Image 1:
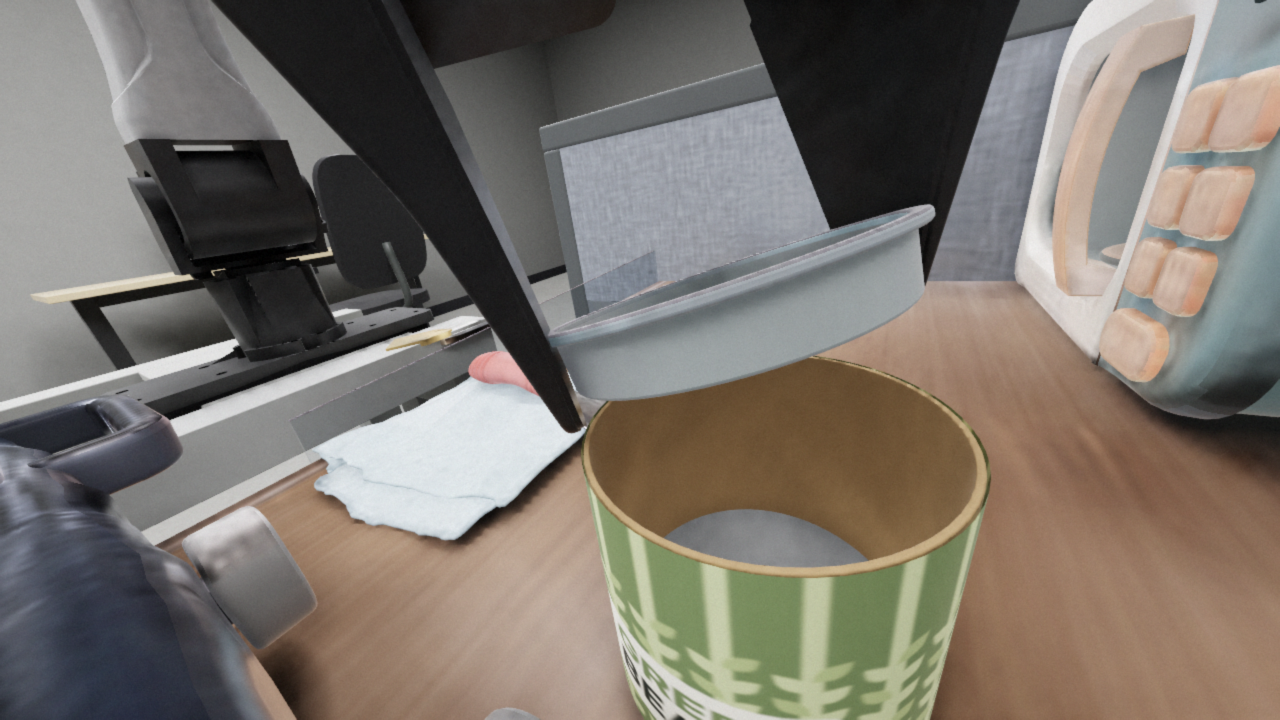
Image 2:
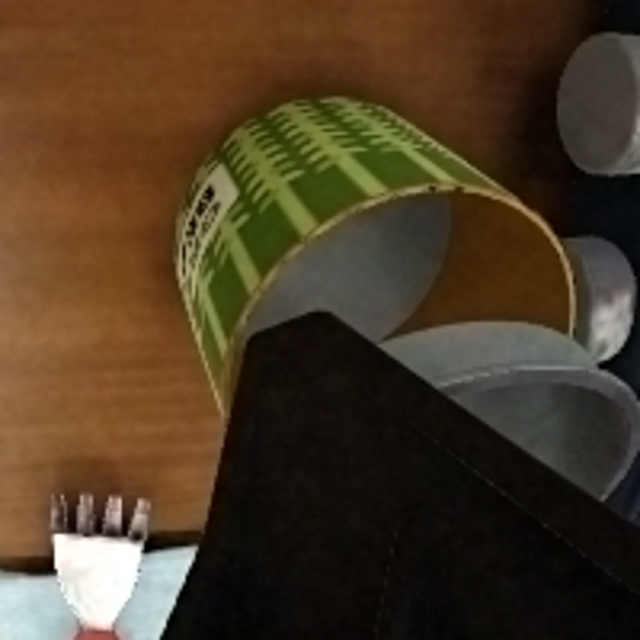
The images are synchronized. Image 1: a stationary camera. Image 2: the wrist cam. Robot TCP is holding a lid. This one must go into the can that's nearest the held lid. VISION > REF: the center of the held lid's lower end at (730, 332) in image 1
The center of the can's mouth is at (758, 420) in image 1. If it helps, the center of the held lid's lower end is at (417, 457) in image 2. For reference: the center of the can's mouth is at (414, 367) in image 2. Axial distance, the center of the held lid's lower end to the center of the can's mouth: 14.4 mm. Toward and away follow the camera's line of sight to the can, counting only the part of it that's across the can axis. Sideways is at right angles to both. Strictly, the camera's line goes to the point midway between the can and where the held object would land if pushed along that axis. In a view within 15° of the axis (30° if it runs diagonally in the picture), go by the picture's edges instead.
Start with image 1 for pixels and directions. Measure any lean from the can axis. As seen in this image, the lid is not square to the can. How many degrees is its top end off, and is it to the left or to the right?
14 degrees, to the left
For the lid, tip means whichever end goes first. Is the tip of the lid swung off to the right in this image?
Yes.
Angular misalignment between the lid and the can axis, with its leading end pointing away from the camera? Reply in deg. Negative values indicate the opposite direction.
-8
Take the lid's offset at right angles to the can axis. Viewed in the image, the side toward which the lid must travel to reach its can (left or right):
Right
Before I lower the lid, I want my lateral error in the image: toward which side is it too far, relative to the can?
The left.
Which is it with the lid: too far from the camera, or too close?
Too far from the camera, 7 mm.
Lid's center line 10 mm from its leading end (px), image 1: (714, 279)
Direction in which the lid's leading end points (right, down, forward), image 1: [0.33, 0.93, 0.18]
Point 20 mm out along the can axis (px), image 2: (471, 441)
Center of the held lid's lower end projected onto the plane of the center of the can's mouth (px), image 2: (381, 402)
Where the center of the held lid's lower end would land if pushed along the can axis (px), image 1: (733, 402)
